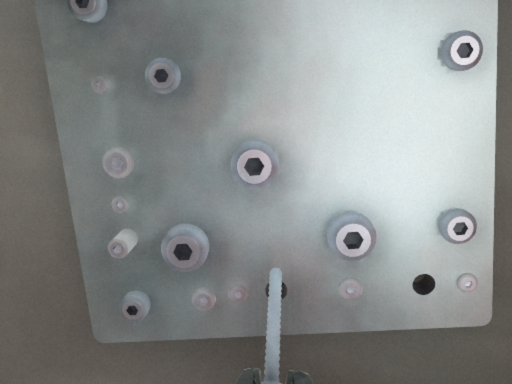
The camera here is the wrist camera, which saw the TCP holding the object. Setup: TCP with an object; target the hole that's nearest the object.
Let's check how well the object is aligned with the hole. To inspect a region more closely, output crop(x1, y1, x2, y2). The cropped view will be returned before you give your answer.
crop(190, 224, 350, 384)
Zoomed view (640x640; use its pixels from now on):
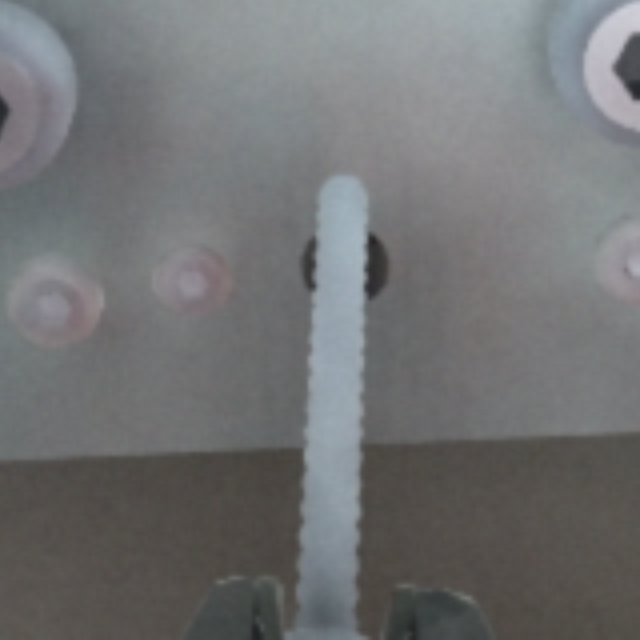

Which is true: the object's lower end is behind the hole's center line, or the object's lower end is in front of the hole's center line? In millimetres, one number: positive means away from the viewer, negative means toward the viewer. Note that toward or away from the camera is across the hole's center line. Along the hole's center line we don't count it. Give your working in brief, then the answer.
Leading end at (343, 190), hole at (345, 266)
Gap along the axis ≈ 5.0 mm
Pushed straight in, it lands at (344, 162)
Its miss has a component of 103.2 px toward the viewer
Scale that way ≈ 13.49 px/mm
Offset = 103.2 / 13.49 = 7.7 mm
=> -7.7

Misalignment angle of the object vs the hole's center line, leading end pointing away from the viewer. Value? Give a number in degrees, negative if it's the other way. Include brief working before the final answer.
If it were straight, the object would be seen about 22° from end-on
It's seen about 40° from end-on
Its tail end leans 40 - 22 = 18° away from the viewer, so its leading end points toward the viewer
=> -18

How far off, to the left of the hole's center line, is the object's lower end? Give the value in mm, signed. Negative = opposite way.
0.2

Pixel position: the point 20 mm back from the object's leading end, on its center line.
(334, 416)

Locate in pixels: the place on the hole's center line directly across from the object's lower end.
(344, 297)
